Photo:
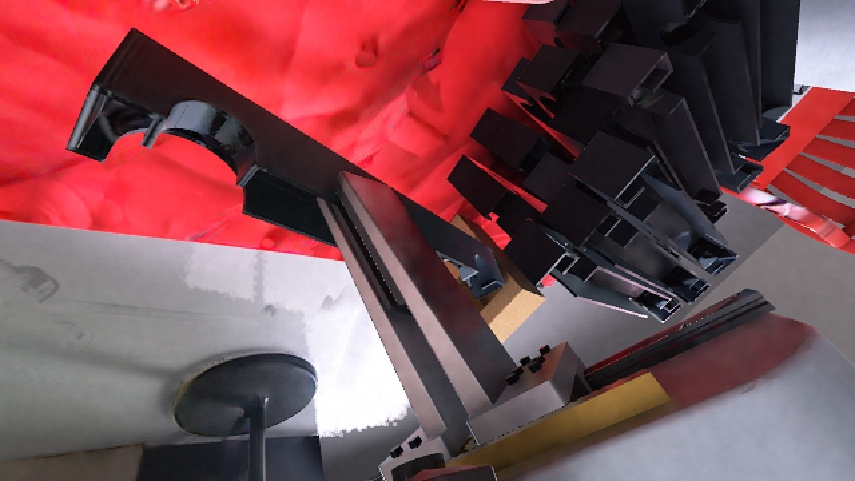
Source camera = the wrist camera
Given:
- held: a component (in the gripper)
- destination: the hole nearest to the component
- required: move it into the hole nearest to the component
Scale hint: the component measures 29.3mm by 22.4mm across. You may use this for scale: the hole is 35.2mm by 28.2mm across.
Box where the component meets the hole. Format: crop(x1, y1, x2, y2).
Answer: crop(370, 190, 550, 370)
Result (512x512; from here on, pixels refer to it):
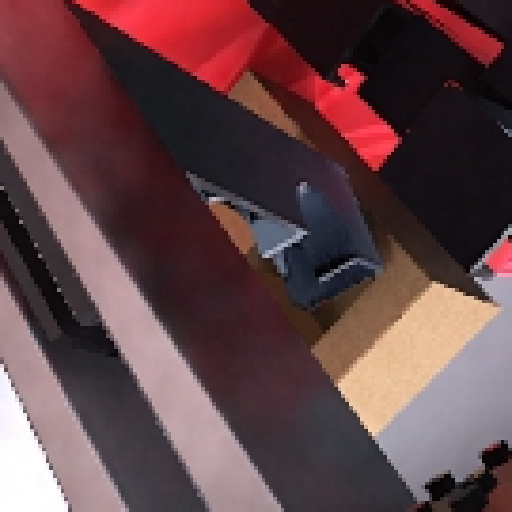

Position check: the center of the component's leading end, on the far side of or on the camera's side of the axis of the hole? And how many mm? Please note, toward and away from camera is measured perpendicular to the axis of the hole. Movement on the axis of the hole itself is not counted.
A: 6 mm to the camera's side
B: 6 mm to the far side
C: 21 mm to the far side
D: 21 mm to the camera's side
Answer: A

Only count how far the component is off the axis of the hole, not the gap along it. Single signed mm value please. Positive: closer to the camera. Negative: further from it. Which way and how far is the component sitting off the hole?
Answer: 6

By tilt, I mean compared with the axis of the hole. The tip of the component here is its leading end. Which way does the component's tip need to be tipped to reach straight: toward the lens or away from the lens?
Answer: Toward the lens, by 7°.

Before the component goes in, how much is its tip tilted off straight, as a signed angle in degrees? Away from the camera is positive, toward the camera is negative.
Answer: +7°

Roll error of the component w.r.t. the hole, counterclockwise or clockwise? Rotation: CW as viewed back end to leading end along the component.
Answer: Clockwise

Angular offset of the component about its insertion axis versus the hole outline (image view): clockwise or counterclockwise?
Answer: clockwise

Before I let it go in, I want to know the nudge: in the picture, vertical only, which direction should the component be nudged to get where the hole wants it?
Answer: Down

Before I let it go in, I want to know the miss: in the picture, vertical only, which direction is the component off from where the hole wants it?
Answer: Up

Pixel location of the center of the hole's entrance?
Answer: (302, 270)

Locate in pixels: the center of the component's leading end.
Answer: (325, 238)

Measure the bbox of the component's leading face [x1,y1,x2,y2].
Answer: [271, 167, 386, 312]

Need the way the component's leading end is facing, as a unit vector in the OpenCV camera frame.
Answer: [0.63, 0.32, 0.71]

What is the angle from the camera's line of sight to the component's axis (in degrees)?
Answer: 33°

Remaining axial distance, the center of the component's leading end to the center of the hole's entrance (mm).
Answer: 3 mm

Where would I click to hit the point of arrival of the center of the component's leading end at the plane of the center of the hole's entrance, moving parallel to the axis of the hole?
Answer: (332, 241)
